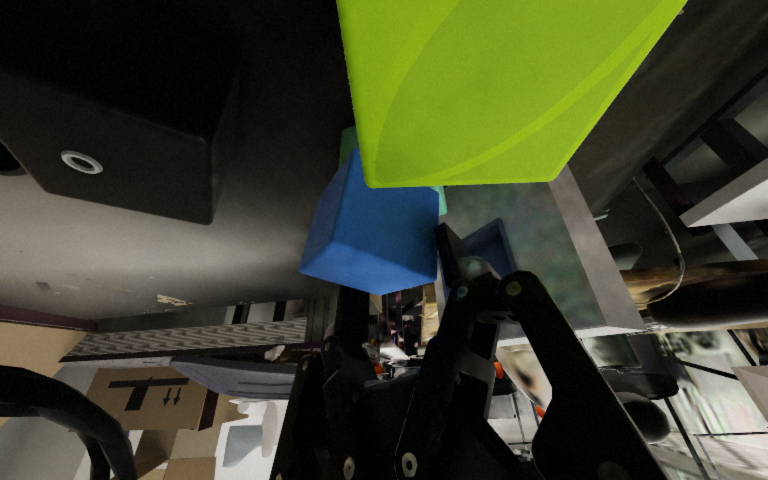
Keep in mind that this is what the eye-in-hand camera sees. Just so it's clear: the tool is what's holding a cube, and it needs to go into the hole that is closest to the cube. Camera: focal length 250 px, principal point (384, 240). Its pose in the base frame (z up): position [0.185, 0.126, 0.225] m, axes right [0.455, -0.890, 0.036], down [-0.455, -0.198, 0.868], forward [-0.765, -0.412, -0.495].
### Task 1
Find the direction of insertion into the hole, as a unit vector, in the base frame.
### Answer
[0.00, -1.00, 0.00]
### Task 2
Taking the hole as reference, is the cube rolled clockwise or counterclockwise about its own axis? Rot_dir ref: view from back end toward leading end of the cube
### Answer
clockwise
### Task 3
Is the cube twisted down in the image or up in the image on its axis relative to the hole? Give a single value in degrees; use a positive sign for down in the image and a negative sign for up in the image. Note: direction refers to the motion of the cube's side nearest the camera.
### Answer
6
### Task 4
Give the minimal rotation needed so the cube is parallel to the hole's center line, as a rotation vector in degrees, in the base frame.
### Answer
[6, 0, 5]
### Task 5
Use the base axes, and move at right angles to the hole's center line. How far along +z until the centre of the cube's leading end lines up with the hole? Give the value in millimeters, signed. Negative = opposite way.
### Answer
9
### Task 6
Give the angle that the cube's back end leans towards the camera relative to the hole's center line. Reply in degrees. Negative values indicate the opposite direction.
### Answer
1
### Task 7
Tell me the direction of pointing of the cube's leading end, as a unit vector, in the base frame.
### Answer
[-0.08, -0.99, 0.11]
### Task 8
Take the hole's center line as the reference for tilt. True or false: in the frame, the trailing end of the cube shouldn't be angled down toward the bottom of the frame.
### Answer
False
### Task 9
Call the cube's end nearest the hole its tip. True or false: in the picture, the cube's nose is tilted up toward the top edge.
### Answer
False
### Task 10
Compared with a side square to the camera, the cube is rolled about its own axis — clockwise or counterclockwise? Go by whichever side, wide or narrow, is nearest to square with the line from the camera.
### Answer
counterclockwise
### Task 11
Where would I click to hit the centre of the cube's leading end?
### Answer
(408, 247)
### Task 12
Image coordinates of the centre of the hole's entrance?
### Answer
(473, 276)
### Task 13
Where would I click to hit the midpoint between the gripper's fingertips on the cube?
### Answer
(396, 253)
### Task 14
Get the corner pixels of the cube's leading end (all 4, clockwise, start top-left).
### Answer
(389, 226), (442, 191), (438, 281), (379, 296)
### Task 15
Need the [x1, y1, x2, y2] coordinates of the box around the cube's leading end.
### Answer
[379, 191, 442, 296]
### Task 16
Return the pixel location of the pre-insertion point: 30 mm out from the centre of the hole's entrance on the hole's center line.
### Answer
(441, 271)
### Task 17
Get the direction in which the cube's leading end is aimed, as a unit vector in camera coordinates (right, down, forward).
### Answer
[0.85, 0.33, 0.41]
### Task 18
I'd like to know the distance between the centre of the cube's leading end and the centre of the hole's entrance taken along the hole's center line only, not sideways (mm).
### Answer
60
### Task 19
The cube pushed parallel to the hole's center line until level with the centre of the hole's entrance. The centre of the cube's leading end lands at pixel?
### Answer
(477, 262)
